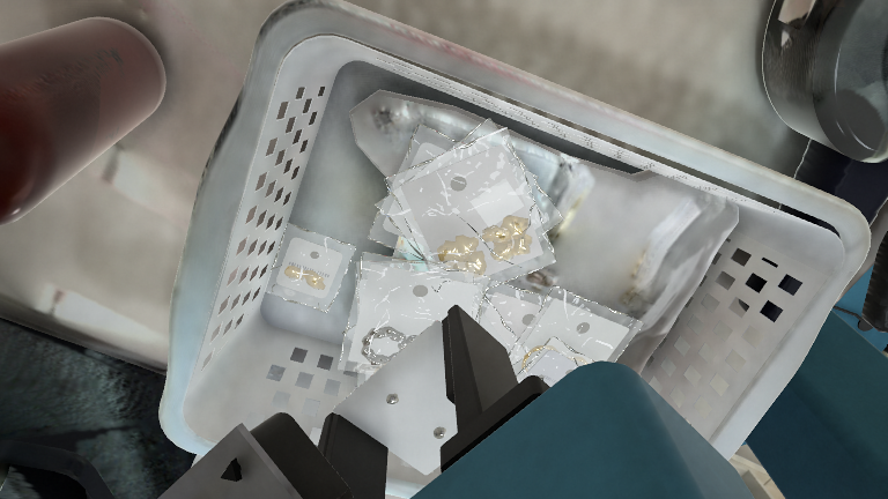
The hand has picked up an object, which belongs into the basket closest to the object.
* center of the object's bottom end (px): (431, 402)
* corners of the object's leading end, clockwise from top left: (331, 409), (437, 319), (528, 395), (426, 474)
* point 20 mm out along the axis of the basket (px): (516, 368)
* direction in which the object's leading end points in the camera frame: [-0.08, -0.45, 0.89]
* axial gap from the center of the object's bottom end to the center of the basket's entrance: 48.4 mm
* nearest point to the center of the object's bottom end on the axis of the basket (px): (531, 419)
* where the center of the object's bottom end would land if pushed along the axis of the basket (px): (423, 322)
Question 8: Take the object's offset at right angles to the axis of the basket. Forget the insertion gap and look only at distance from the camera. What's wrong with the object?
Too close to the camera.
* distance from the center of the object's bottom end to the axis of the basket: 35.4 mm
